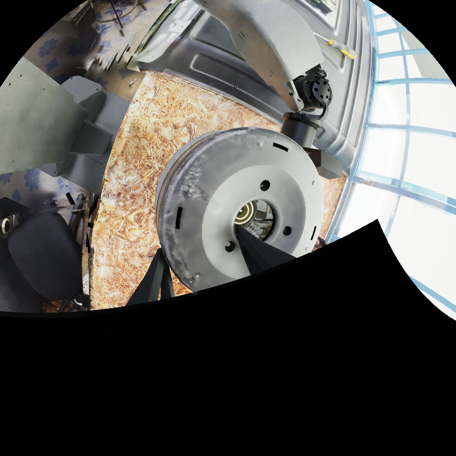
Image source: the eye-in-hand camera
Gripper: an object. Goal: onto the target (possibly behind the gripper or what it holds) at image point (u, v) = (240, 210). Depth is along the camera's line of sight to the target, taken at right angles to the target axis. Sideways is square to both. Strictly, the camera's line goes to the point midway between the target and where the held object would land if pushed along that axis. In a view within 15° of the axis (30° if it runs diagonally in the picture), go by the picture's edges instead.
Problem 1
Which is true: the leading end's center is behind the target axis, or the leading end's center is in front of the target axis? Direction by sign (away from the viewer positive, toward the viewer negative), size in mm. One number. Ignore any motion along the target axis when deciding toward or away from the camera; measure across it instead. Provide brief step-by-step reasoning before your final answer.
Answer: Leading end at (244, 216), target at (240, 210)
Gap along the axis ≈ 3.8 mm
Pushed straight on, it lands at (242, 215)
Its miss has a component of 4.0 px away from the viewer
Scale that way ≈ 0.95 px/mm
Offset = 4.0 / 0.95 = 4.2 mm
Answer: 4.2

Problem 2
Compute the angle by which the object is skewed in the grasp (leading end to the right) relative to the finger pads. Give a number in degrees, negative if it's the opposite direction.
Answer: -9

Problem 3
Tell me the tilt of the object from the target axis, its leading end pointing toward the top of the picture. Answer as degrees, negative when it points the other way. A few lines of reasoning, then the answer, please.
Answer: Leading end at (244, 216)
30 mm back along its center line: (261, 227)
If it were straight, that would be at (261, 228)
The difference has a component of 0.8 px toward the top of the picture
At about 1.31 px/mm, that's 0.8 / 1.31 = 0.6 mm
Its tail end leans asin(0.6 / 30) = 1° that way, so its leading end points toward the bottom of the picture
Answer: -1

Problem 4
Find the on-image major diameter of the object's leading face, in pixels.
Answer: 163

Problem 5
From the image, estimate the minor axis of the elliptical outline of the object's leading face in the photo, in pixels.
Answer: 145

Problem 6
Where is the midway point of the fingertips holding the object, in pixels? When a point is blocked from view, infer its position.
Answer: (199, 241)

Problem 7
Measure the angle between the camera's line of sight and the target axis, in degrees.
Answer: 29

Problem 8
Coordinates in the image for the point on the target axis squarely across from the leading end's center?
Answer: (242, 211)
